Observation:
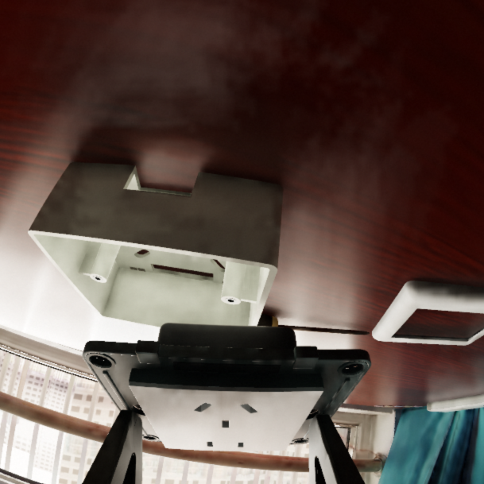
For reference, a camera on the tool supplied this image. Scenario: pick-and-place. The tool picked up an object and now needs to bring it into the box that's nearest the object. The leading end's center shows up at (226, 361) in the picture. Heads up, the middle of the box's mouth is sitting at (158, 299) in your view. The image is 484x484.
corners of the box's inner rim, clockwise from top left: (31, 233), (271, 268), (246, 341), (102, 316)
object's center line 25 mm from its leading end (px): (225, 420)
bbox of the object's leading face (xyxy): [161, 319, 294, 390]
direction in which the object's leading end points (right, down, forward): [-0.04, -0.75, 0.66]
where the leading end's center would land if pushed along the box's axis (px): (234, 312)
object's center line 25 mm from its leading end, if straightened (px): (217, 423)

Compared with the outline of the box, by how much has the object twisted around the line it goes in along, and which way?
Anticlockwise, 2.3°.

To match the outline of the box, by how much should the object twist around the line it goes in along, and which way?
Clockwise, 2.3°.

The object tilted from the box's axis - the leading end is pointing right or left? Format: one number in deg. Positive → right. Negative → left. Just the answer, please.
-3.9

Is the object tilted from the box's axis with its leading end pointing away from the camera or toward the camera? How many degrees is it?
away, 19.6°

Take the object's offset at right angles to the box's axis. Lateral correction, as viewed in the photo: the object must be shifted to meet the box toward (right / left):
Left

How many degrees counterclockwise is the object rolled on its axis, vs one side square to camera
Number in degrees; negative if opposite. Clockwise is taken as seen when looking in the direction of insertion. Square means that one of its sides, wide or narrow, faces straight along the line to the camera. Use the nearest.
-0.1
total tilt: 20.0°
